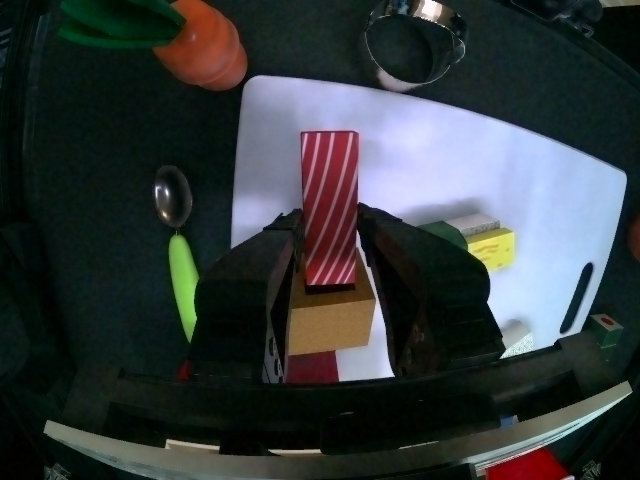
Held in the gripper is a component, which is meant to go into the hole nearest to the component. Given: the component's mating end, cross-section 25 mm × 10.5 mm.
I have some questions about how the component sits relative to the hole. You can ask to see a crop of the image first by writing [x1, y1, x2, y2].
[160, 130, 420, 390]
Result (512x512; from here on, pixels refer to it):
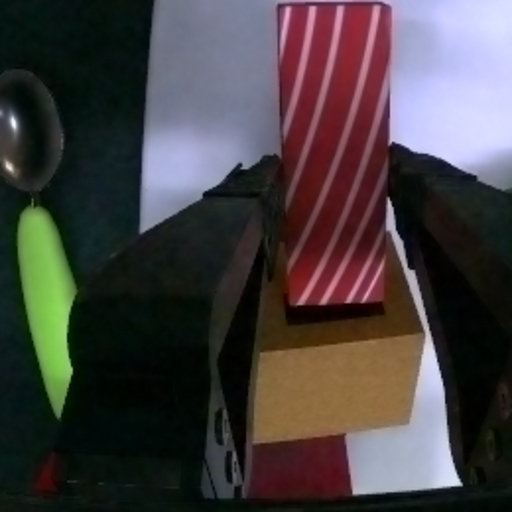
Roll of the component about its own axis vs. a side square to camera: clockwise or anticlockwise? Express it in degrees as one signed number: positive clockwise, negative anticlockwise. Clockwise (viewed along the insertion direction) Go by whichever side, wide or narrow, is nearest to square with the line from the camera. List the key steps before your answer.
Across its leading end, its midline runs from [287, 298] to [379, 291]
Square to the camera, that would run from [287, 294] to [380, 295]
So it's rolled about 8° anticlockwise
Answer: -8
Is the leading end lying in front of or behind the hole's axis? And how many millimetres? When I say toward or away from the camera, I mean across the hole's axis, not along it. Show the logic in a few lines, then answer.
Leading end at [334, 295], hole at [333, 304]
Gap along the axis ≈ 2.7 mm
Pushed straight in, it lands at [334, 301]
Its miss has a component of 2.3 px away from the viewer
Scale that way ≈ 2.7 px/mm
Offset = 2.3 / 2.7 = 0.9 mm
Answer: Behind, 0.9 mm
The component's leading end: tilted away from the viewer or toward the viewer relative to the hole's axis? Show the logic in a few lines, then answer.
Leading end at [334, 295]
50 mm back along its center line: [334, 113]
If it were straight, that would be at [334, 134]
The difference has a component of 26.5 px away from the viewer
At about 2.23 px/mm, that's 26.5 / 2.23 = 11.9 mm
Its back end leans asin(11.9 / 50) = 14° that way, so its leading end points toward the viewer
Answer: Toward
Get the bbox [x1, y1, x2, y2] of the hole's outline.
[282, 283, 386, 326]
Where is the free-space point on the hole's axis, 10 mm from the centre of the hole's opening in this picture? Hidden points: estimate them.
[333, 278]
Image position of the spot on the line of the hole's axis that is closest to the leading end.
[333, 297]
